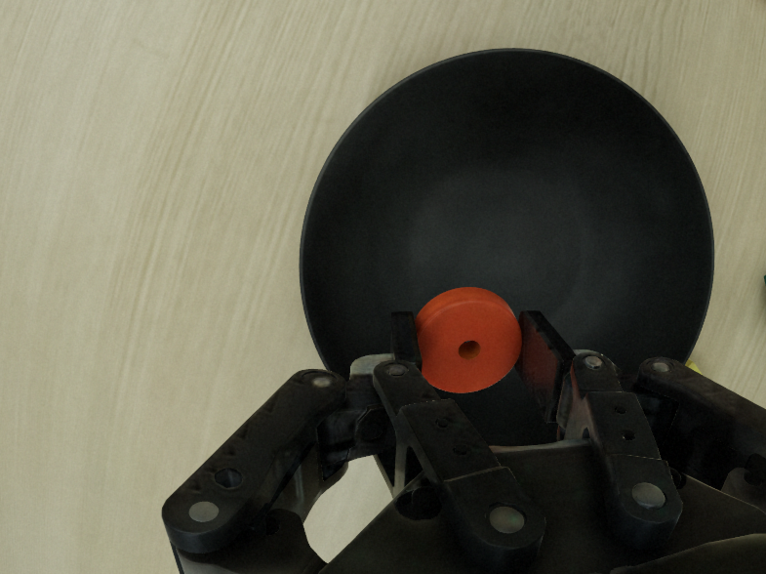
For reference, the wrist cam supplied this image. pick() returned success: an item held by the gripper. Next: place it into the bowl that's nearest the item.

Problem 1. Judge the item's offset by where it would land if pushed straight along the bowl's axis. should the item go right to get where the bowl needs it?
yes
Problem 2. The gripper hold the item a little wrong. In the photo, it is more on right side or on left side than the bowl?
Left side
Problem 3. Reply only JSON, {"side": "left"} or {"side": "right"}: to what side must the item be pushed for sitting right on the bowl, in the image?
{"side": "right"}
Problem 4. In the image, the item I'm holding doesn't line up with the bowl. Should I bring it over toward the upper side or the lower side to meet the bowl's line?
upper
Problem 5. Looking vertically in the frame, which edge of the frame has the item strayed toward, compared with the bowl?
The bottom edge
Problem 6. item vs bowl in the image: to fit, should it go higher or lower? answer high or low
high
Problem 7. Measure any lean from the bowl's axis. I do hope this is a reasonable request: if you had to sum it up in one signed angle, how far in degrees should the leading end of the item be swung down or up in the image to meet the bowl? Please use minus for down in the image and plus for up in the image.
-16.2°
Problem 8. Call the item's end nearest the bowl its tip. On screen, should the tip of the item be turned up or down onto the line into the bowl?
down
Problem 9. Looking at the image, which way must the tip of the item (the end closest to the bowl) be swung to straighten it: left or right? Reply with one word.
right
